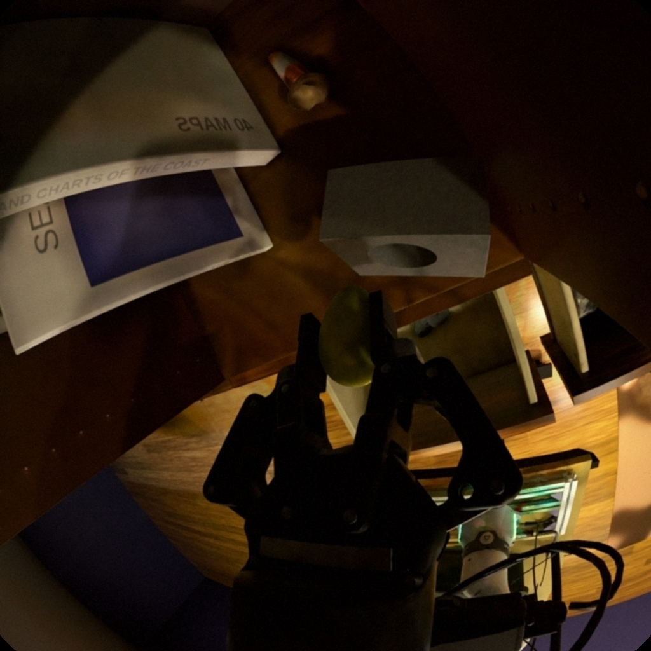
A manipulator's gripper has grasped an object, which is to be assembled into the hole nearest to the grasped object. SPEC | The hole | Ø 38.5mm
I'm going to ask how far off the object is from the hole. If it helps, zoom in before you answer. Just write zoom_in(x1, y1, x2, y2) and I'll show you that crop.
zoom_in(220, 160, 530, 470)
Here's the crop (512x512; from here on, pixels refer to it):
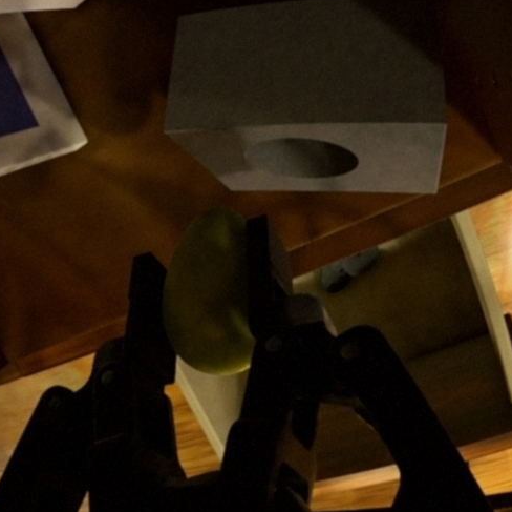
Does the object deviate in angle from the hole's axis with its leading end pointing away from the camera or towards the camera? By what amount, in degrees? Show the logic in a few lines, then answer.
If it were straight, the object would be seen about 76° from end-on
It's seen about 73° from end-on
Its tail end leans 76 - 73 = 3° towards the camera, so its leading end points away from the camera
=> away, 3 deg
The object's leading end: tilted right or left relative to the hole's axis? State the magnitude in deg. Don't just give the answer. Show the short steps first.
Leading end at (218, 207)
50 mm back along its center line: (221, 362)
If it were straight, that would be at (201, 361)
The difference has a component of 20.3 px right
At about 3.17 px/mm, that's 20.3 / 3.17 = 6.4 mm
Its tail end leans asin(6.4 / 50) = 7° that way, so its leading end points left
=> left, 7 deg
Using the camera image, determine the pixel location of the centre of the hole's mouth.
(301, 160)
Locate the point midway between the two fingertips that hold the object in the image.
(212, 256)
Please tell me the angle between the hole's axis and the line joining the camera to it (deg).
70 deg
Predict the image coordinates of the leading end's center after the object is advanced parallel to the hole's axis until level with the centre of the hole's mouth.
(223, 152)
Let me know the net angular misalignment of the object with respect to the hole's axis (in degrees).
8 deg
